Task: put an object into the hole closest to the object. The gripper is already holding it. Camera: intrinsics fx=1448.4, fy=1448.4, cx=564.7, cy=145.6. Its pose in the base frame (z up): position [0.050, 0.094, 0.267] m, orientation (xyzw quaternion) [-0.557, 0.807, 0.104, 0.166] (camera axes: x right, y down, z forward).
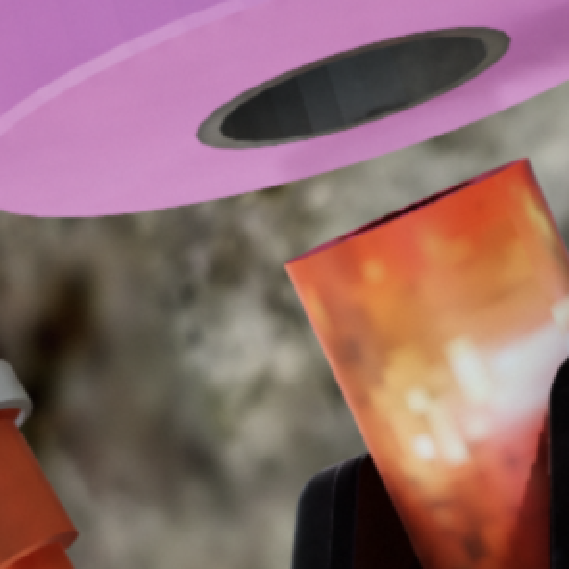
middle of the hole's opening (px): (356, 91)
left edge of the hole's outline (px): (221, 134)
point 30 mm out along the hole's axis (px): (491, 502)
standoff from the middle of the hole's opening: 8.9 mm
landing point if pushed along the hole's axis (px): (368, 93)

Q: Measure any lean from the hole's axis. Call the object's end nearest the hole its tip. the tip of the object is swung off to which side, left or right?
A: left

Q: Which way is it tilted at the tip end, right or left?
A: left

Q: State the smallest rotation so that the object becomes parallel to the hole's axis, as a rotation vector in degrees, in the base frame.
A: [0, 12, 0]

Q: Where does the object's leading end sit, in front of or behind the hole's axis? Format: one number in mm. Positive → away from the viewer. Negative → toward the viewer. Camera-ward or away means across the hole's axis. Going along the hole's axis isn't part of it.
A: 1.8

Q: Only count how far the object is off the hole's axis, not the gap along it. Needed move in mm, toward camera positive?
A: 1.8 mm

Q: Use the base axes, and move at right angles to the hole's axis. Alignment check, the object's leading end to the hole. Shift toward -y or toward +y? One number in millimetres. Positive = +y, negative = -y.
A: -0.2

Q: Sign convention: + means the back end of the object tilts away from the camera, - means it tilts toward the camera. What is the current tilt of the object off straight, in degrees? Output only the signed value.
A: +10

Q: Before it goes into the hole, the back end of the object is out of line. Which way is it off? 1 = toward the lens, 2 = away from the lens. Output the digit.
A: 2

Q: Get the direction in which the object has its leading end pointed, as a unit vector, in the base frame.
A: [0.98, 0.00, 0.20]
